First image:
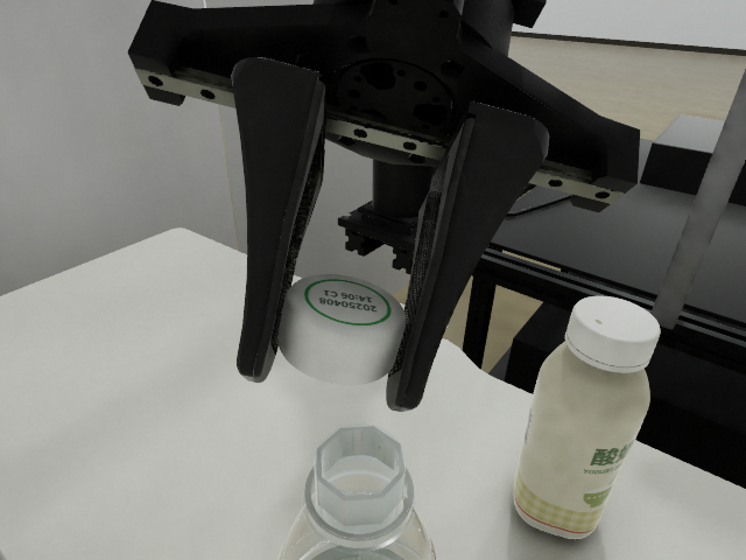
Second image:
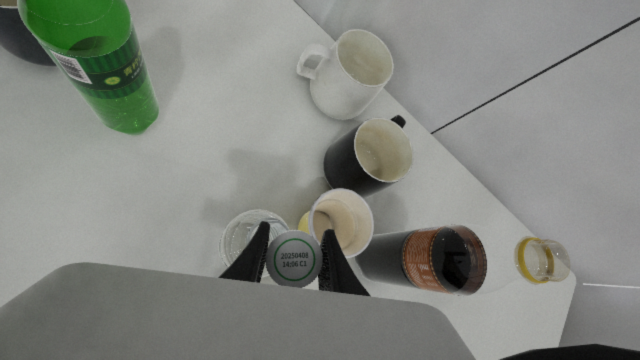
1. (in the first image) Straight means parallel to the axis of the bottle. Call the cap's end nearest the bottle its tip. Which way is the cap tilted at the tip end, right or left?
Left
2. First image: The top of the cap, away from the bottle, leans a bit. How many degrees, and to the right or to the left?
12.4° to the right
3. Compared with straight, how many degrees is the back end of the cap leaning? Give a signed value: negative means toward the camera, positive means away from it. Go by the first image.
+4.7°
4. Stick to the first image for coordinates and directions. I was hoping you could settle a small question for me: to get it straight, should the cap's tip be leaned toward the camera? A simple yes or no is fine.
No
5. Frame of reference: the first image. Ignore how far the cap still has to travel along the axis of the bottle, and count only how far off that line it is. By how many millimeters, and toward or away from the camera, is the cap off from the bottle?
11.9 mm away from the camera.
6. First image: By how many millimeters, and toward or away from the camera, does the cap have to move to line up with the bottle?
11.9 mm toward the camera.
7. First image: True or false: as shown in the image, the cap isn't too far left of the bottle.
False
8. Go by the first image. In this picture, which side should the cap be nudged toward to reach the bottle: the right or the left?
It should be nudged toward the right.
